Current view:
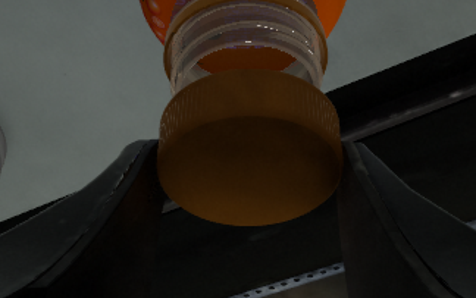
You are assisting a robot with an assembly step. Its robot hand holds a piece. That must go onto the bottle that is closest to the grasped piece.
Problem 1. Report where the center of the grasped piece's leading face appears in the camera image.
(249, 132)

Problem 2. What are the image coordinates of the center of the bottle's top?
(247, 95)

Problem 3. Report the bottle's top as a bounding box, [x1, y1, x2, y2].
[174, 41, 320, 141]

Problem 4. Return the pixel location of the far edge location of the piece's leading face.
(251, 185)

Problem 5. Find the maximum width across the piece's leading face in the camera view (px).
179

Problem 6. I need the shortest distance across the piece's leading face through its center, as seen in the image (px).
117

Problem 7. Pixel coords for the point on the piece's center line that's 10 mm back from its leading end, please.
(250, 168)

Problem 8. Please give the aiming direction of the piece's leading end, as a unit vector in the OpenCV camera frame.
[-0.02, -0.65, 0.76]

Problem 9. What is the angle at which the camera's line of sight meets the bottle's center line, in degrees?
47

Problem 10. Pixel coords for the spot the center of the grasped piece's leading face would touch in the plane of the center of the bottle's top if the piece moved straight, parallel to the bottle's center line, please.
(248, 104)

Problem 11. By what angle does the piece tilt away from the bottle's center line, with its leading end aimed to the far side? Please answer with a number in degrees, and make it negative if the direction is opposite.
0

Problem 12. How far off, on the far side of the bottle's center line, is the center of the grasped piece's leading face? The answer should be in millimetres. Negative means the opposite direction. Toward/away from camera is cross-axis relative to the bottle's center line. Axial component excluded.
+3

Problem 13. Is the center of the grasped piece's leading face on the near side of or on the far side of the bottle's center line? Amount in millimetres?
3 mm to the far side

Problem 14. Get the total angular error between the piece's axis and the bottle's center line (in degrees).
1
